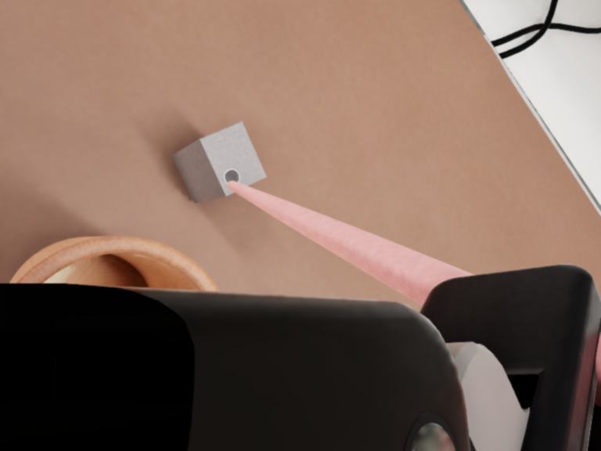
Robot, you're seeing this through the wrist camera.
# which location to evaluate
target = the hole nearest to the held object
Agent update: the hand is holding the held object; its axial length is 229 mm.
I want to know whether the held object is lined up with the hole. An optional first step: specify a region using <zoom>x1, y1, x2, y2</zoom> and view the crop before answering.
<zoom>160, 140, 260, 240</zoom>
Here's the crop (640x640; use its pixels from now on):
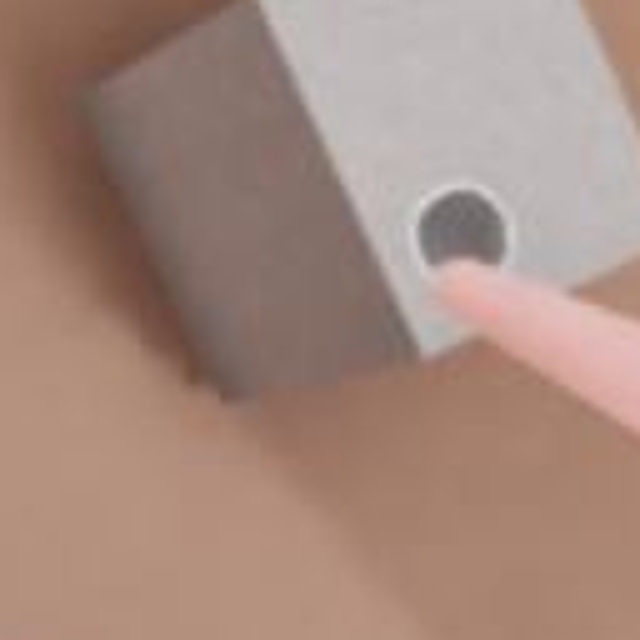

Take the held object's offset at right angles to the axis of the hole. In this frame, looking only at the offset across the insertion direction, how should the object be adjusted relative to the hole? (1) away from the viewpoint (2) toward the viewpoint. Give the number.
1

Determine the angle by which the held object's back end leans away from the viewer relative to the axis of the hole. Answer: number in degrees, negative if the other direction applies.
-9

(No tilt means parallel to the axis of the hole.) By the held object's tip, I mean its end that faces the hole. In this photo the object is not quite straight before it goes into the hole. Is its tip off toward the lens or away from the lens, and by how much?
Away from the lens, 9°

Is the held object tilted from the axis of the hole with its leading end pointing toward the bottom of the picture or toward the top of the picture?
up

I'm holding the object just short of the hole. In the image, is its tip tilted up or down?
Up
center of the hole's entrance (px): (462, 237)
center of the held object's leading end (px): (453, 283)
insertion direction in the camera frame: [-0.43, 0.02, 0.90]
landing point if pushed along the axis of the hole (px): (381, 303)
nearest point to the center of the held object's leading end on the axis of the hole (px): (538, 214)
